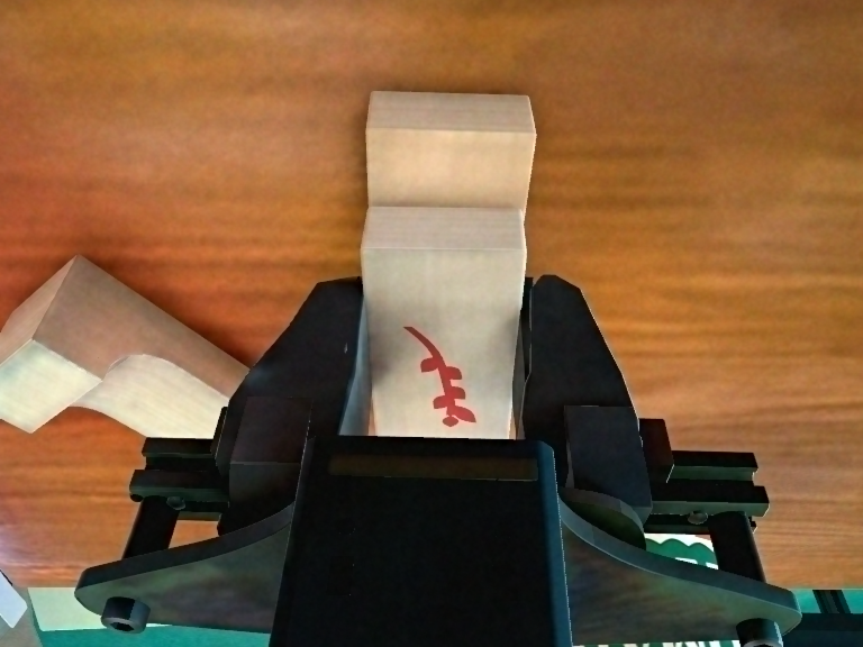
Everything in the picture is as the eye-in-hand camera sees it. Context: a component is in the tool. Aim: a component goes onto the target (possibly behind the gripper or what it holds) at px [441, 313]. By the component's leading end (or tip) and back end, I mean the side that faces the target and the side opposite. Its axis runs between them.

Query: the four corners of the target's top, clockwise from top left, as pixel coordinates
(363, 127), (539, 131), (494, 439), (375, 437)
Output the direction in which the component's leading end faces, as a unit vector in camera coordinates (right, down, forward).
[0.03, -0.66, 0.75]
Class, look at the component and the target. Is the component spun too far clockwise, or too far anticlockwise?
anticlockwise
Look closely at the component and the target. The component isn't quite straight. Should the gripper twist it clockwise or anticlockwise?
clockwise
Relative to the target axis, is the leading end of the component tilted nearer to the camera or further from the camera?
further
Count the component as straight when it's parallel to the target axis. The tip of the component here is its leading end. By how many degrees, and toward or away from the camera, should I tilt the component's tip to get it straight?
3.2 degrees, toward the camera.
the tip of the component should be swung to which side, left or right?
left
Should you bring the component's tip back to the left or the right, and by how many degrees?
The left, 1.6°
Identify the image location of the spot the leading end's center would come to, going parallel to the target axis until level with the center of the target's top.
(443, 313)
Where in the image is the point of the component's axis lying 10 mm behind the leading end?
(442, 357)
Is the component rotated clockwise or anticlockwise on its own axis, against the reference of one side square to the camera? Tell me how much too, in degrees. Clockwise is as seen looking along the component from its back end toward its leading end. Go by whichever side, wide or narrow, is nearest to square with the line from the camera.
0.9 degrees anticlockwise
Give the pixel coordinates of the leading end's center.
(443, 325)
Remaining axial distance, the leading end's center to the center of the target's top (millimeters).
4.0 mm
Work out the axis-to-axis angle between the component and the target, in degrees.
3.6
